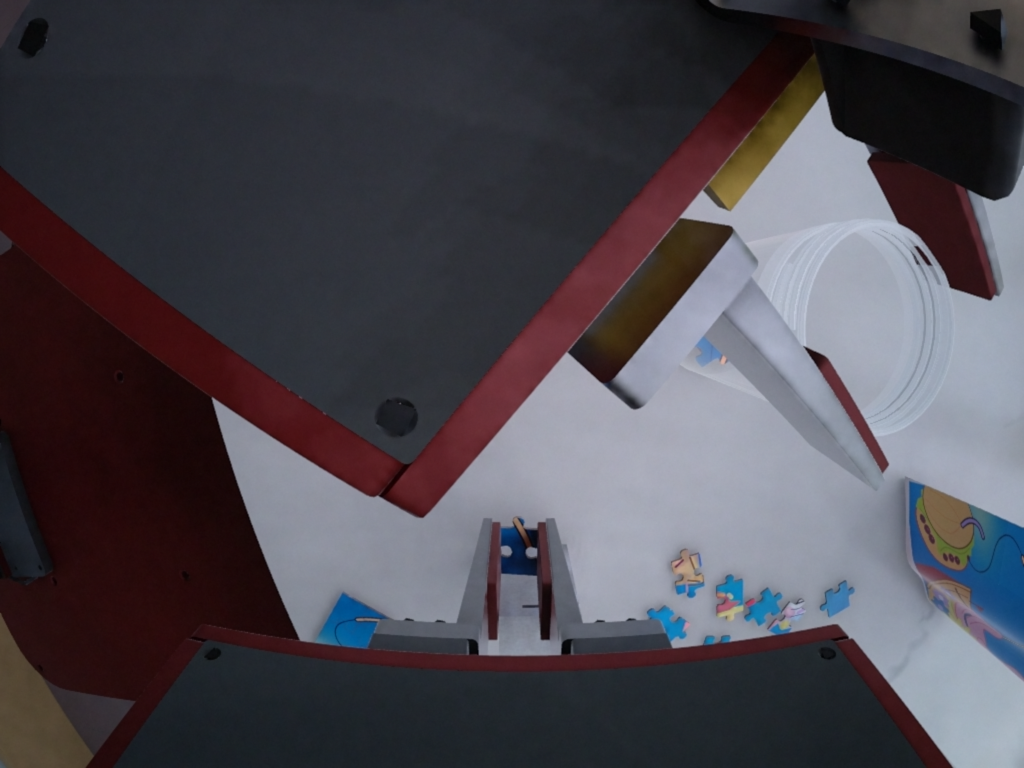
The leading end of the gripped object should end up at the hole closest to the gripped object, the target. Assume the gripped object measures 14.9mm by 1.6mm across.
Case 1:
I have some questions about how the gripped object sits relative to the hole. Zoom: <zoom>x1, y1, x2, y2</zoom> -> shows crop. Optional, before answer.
<zoom>430, 490, 580, 640</zoom>
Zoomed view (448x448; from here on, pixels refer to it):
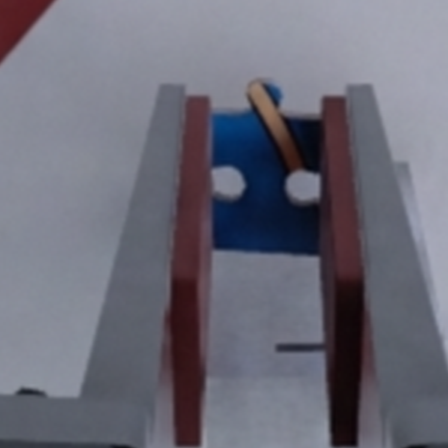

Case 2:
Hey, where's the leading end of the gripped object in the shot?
(265, 251)

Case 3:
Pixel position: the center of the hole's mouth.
(337, 346)

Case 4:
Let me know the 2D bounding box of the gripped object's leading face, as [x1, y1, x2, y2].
[206, 244, 324, 257]

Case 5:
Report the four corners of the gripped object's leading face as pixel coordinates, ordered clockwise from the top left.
(208, 244), (324, 251), (322, 257), (206, 250)

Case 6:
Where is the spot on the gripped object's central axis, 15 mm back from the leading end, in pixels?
(265, 150)

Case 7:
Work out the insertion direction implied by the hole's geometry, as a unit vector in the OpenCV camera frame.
[0.02, 0.99, 0.15]

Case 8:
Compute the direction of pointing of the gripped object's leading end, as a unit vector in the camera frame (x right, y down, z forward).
[0.01, 0.98, 0.20]

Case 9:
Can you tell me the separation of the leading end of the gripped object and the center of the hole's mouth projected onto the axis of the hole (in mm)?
9.8 mm

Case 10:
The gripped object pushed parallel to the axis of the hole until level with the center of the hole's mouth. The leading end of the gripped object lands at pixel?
(266, 314)

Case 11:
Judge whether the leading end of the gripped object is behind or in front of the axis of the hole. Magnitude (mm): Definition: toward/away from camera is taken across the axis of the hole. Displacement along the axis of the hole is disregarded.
Behind, 8.0 mm

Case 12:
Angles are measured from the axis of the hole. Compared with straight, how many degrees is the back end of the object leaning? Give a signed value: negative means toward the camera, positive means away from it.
-3°

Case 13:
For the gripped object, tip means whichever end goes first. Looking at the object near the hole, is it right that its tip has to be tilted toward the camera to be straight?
Yes

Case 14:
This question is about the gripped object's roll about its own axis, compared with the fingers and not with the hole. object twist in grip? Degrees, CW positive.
+7°

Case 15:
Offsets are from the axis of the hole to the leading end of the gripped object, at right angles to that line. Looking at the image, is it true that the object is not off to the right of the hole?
Yes

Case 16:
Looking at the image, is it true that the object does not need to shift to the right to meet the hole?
No

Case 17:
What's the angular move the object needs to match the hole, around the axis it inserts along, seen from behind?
8 degrees counterclockwise

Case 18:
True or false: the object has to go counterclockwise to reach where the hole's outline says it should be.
True.

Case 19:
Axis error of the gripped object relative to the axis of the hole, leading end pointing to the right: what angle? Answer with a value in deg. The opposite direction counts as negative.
-1
